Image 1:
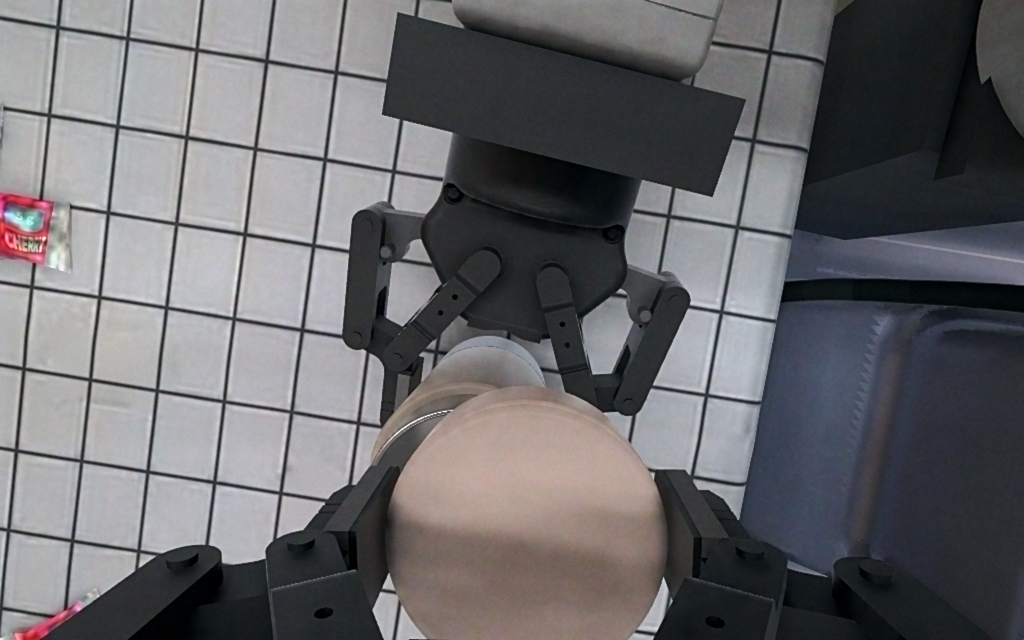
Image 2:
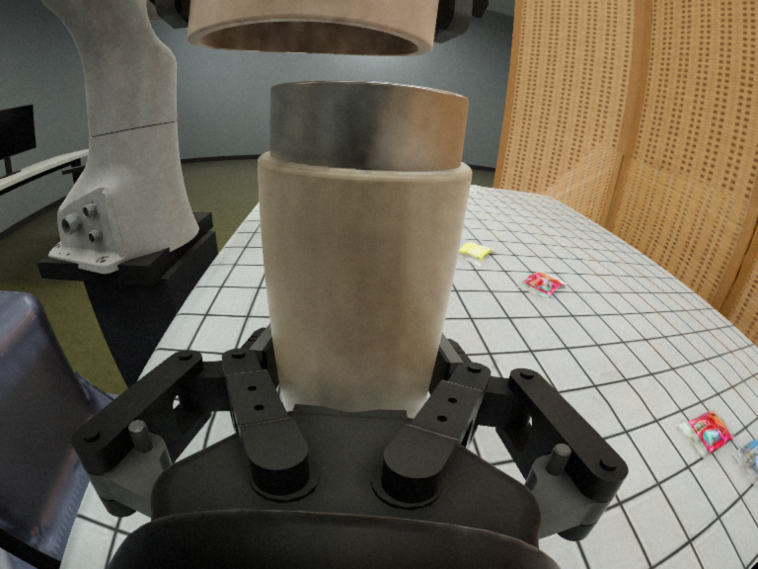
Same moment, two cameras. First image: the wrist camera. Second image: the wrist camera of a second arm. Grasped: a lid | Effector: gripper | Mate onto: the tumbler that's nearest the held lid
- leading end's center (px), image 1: x=526, y=505
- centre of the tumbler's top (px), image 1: x=461, y=505
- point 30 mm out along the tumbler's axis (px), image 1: x=449, y=553
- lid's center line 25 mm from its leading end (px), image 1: x=525, y=543
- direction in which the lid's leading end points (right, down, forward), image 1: [0.03, -0.02, 1.00]
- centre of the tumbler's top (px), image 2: x=370, y=88
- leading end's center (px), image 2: x=309, y=41
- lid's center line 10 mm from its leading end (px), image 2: x=313, y=7
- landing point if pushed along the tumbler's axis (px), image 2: x=307, y=85
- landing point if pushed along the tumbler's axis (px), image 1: x=525, y=489

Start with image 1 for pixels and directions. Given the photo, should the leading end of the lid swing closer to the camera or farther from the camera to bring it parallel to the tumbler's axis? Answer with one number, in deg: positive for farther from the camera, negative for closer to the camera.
-3

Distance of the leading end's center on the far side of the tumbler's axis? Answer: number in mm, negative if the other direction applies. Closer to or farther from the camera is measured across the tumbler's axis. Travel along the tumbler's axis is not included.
-7

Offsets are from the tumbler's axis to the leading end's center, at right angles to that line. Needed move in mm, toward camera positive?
-7 mm

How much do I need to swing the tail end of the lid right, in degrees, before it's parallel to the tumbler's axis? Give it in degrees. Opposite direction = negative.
2

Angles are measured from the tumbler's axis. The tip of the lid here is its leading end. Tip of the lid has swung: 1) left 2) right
2
